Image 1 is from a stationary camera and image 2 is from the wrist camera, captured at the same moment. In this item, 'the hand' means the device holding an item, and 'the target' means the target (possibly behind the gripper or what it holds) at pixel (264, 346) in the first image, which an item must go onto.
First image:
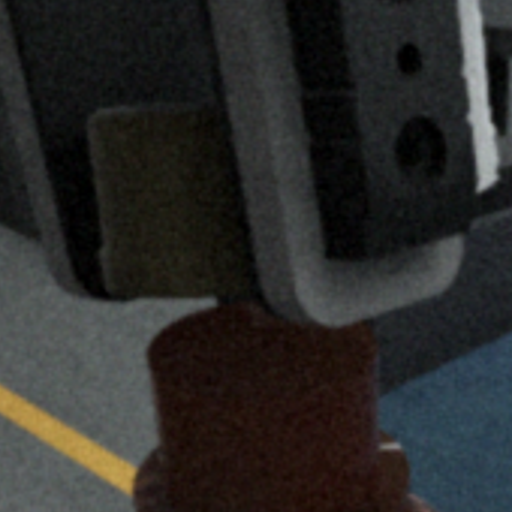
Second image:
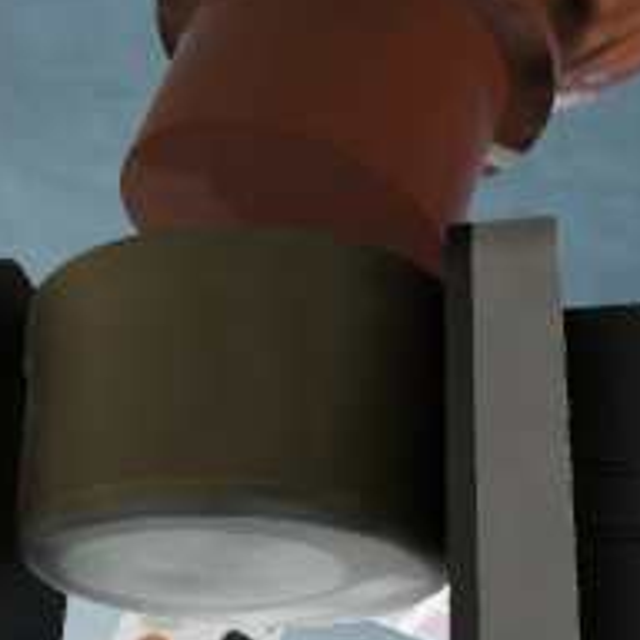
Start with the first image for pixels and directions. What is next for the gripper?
Tilt the item's rear end 3° to the right and 17° toward the viewer, pivoting on its leading end. Then slide it straight on.
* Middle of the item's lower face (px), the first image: [257, 275]
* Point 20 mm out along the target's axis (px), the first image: [250, 173]
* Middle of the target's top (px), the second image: [279, 234]
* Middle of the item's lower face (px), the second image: [247, 331]
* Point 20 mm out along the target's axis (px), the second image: [187, 469]
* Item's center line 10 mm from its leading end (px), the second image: [240, 463]
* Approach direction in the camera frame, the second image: [0.34, -0.84, 0.42]
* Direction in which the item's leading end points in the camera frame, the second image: [0.06, -0.92, 0.39]
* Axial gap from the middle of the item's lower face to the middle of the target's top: 8.5 mm
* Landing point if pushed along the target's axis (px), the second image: [284, 236]
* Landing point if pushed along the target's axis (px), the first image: [263, 345]
